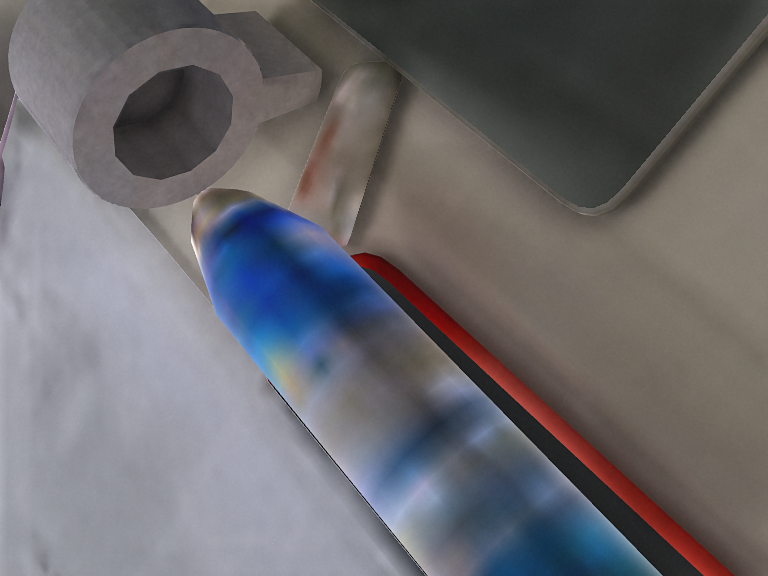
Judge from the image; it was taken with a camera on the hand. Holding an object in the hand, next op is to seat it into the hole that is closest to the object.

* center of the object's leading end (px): (206, 200)
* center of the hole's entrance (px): (176, 125)
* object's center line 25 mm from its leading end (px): (284, 287)
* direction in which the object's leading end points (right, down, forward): [-0.64, -0.65, 0.41]
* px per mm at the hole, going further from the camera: 3.9
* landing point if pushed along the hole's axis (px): (166, 153)
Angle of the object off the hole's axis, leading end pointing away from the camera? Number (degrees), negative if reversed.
-0.2
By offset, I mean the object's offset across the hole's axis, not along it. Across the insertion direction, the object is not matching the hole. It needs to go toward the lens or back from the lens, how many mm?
Toward the lens, 4.1 mm.
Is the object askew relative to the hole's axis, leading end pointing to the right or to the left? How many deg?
0.6 degrees left
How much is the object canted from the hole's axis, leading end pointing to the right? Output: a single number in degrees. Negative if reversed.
-0.6
